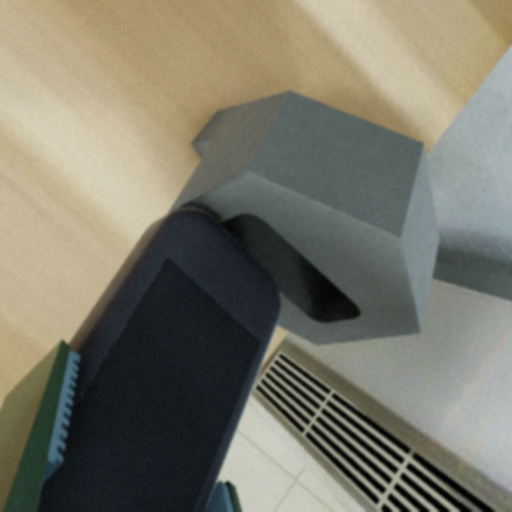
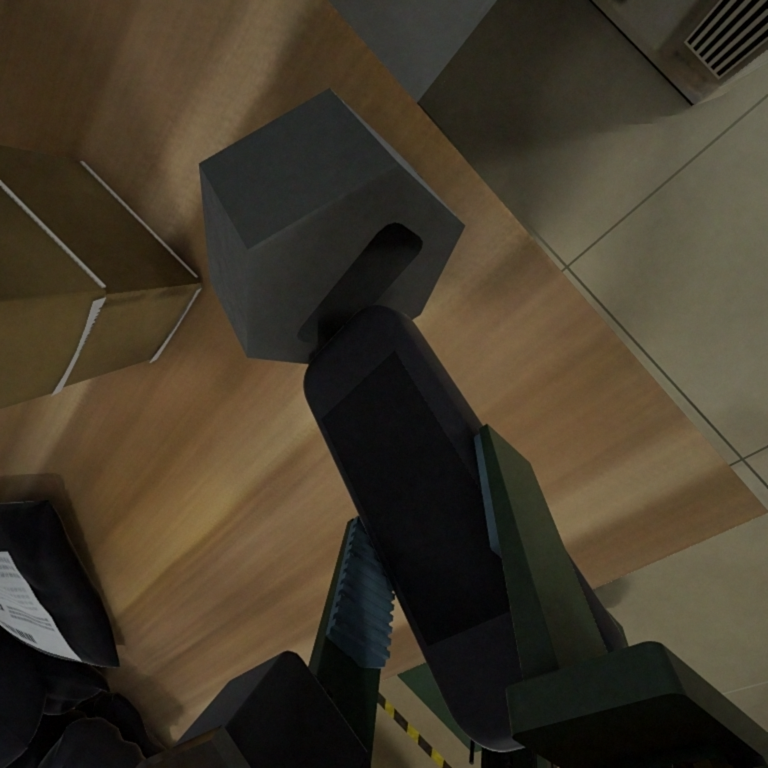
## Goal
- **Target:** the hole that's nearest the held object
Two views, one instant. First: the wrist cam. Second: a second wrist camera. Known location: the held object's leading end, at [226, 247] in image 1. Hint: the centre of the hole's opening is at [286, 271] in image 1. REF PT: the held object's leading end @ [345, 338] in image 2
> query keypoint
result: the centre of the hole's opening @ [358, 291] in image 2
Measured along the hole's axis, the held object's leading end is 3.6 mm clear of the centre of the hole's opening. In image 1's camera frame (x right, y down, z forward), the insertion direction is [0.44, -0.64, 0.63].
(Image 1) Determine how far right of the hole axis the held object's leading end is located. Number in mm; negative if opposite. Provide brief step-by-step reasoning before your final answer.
Leading end at [226, 247], hole at [286, 271]
Gap along the axis ≈ 3.6 mm
Pushed straight in, it lands at [229, 240]
Its miss has a component of 64.8 px left
Scale that way ≈ 2.48 px/mm
Offset = 64.8 / 2.48 = 26.1 mm
Final answer: -26.1

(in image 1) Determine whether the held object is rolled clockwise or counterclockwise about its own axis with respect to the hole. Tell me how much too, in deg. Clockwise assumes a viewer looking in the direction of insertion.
1° clockwise

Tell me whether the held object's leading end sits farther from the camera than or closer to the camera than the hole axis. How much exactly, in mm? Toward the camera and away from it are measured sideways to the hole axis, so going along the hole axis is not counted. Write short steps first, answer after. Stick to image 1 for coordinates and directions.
Image 1: leading end at [226, 247], hole at [286, 271]
Image 2: leading end at [345, 338], hole at [358, 291]
Let g be the gap along the axis, d the offset away from image 1's camera, and s the offset to the right in image 1
s ≈ -26.1 mm
In image 1 it looks 1.2 mm out along the axis: 0.85 g + 0.53 d + 0.04 s = 1.2
In image 2 it looks -17.9 mm across the axis (right is positive): 0.78 d + 0.63 s = -17.9
Solving: g = 3.8 mm, d = -1.9 mm
Final answer: 1.9 mm closer

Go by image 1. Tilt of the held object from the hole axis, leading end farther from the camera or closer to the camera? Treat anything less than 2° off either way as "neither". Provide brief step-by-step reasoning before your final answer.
If it were straight, the held object would be seen about 59° from end-on
It's seen about 56° from end-on
Its tail end leans 59 - 56 = 3° closer to the camera, so its leading end points farther from the camera
Final answer: farther
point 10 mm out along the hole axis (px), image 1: [278, 291]
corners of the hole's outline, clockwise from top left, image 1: [208, 228], [251, 208], [368, 316], [316, 324]
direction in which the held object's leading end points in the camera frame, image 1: [0.44, -0.61, 0.67]
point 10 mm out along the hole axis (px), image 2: [369, 308]
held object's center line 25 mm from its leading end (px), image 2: [368, 380]
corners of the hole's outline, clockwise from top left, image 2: [390, 216], [428, 242], [335, 347], [290, 339]
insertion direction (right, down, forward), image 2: [-0.50, -0.78, 0.38]
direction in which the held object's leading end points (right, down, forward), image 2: [-0.45, -0.79, 0.40]
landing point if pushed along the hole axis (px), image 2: [341, 333]

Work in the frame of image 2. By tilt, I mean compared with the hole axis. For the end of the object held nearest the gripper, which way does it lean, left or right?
left

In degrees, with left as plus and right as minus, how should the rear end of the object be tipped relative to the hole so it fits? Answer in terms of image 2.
-3°
